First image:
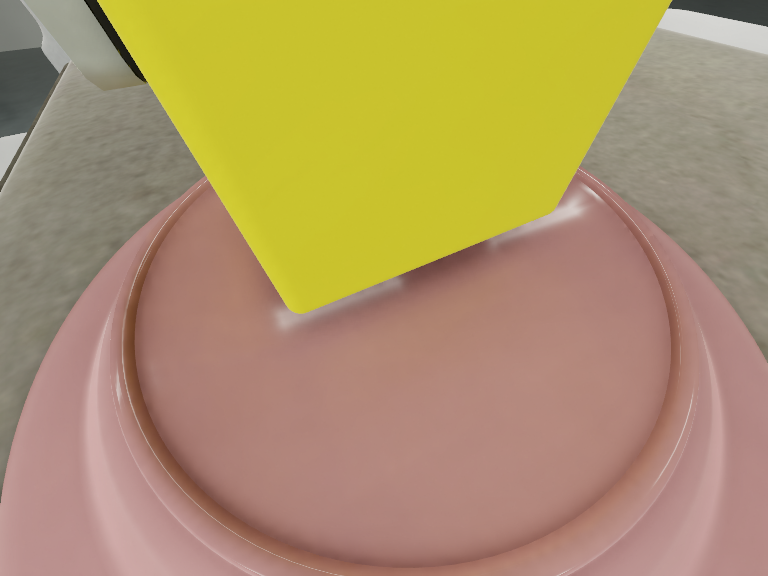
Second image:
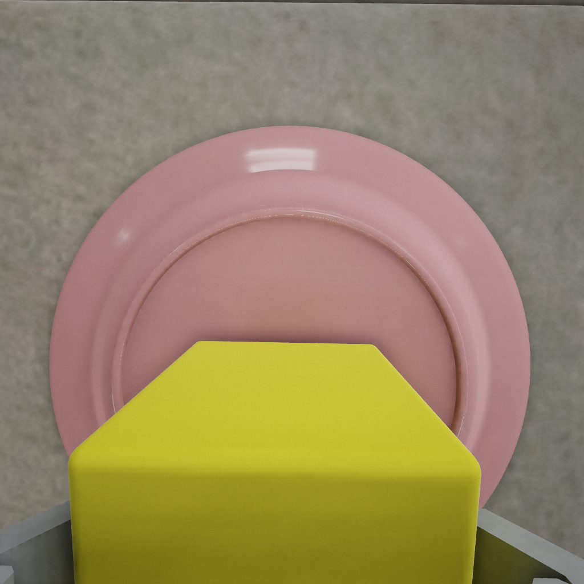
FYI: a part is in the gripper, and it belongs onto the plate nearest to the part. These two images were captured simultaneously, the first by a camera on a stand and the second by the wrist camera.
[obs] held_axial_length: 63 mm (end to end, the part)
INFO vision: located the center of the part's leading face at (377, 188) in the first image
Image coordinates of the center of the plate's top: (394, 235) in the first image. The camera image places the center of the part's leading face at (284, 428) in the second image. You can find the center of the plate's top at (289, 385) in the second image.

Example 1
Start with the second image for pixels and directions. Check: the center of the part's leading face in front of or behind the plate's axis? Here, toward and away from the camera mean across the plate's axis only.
behind
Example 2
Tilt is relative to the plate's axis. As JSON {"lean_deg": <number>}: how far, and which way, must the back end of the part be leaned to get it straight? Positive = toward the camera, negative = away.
{"lean_deg": 4}
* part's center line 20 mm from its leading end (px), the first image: (371, 96)
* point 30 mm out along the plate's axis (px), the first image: (398, 95)
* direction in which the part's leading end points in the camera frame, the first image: [0.05, 0.61, 0.79]
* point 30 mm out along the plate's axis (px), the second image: (288, 422)
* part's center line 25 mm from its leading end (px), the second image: (281, 478)
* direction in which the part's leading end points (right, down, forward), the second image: [0.01, -0.11, 0.99]
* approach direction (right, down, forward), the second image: [0.00, -0.03, 1.00]
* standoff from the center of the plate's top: 4.9 mm
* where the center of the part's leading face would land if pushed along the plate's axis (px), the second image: (284, 422)
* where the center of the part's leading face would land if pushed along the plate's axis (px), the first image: (378, 203)
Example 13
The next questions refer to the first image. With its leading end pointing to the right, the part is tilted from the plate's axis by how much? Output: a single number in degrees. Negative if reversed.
2
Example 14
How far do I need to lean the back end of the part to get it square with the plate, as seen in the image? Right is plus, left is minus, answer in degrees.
2°
